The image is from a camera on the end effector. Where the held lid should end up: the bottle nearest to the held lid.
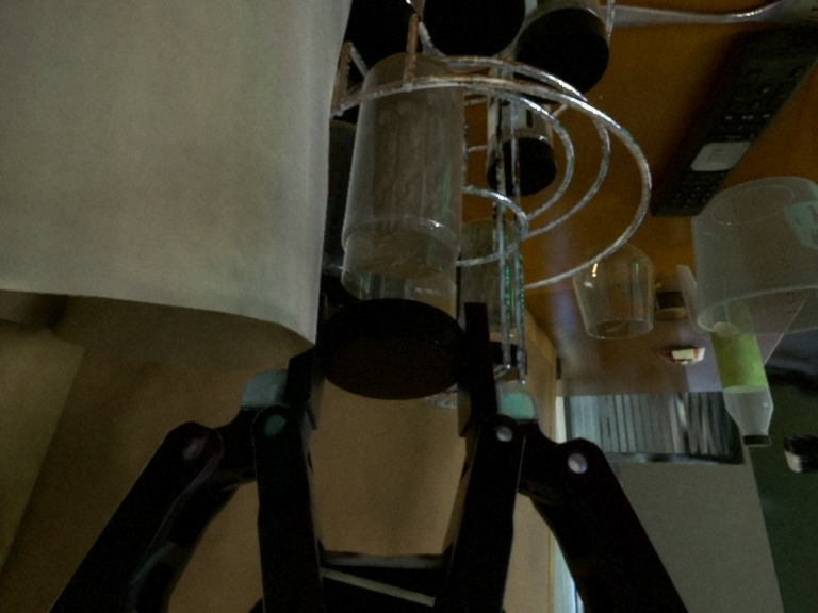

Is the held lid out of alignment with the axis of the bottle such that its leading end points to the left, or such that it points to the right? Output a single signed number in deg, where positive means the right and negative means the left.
-2
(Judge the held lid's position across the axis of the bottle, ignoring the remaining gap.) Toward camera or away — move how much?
3.1 mm away from the camera.
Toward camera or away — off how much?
3.1 mm toward the camera.
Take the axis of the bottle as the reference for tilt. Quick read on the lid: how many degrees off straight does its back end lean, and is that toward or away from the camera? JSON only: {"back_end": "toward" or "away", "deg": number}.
{"back_end": "toward", "deg": 13}
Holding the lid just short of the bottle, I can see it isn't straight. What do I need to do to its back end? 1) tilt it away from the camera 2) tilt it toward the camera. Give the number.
1
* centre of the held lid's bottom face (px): (393, 338)
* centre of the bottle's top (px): (400, 256)
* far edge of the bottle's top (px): (398, 279)
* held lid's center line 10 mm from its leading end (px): (392, 365)
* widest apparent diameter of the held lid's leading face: 140 px
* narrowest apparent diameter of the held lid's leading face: 72 px
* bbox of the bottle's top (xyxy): [348, 229, 451, 279]
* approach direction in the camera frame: [0.06, -0.92, 0.38]
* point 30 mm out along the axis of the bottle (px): (394, 336)
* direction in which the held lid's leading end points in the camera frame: [0.02, -0.82, 0.57]
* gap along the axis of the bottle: 31.7 mm
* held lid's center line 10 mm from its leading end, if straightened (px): (391, 368)
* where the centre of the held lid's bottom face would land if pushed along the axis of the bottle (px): (399, 252)
